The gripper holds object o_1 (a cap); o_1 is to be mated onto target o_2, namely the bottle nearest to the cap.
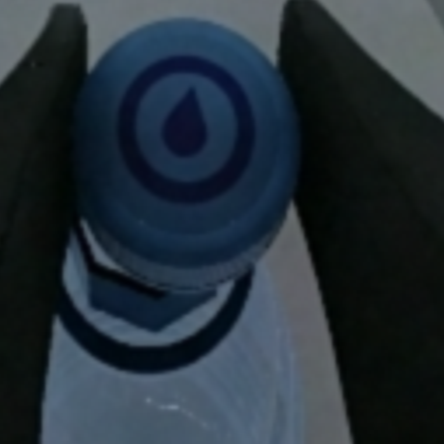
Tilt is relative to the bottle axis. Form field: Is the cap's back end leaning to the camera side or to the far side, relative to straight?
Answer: The back end leans 13.4° to the camera side.
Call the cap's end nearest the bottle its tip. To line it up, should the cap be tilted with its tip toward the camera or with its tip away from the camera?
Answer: Tilt it 13.4° with its tip toward the camera.
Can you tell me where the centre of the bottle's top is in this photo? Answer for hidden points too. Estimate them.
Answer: (150, 196)
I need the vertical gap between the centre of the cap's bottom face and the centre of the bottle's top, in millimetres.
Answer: 6.3 mm
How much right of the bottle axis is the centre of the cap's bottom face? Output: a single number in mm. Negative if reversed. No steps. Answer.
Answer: 4.4
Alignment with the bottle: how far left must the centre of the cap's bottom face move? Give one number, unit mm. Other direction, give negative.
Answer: 4.4
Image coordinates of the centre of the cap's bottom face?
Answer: (182, 157)
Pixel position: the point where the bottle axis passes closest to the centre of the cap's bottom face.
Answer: (151, 172)
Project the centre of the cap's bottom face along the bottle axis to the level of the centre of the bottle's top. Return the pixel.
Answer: (181, 182)
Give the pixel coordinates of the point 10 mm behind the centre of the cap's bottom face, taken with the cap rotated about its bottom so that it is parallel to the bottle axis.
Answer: (185, 115)
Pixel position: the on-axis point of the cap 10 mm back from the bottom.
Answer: (185, 133)
